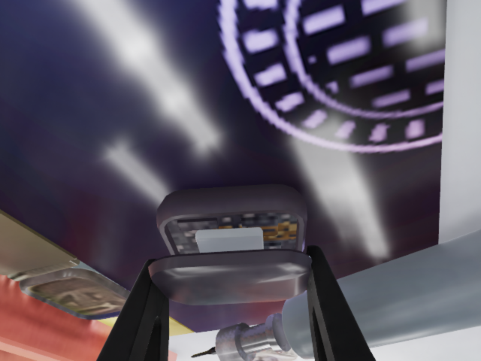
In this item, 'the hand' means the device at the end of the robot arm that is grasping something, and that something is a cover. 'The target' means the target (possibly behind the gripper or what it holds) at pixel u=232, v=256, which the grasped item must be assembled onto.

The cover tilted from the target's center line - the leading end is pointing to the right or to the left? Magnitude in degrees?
left, 1°

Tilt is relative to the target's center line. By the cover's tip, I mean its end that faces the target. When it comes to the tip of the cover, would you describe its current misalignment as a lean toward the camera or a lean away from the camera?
Toward

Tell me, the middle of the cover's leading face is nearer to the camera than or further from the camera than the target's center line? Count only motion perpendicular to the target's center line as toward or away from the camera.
nearer
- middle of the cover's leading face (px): [233, 274]
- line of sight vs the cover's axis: 72°
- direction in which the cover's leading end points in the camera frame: [-0.03, -0.85, 0.53]
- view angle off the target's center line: 63°
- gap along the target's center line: 9.8 mm
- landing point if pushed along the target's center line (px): [233, 243]
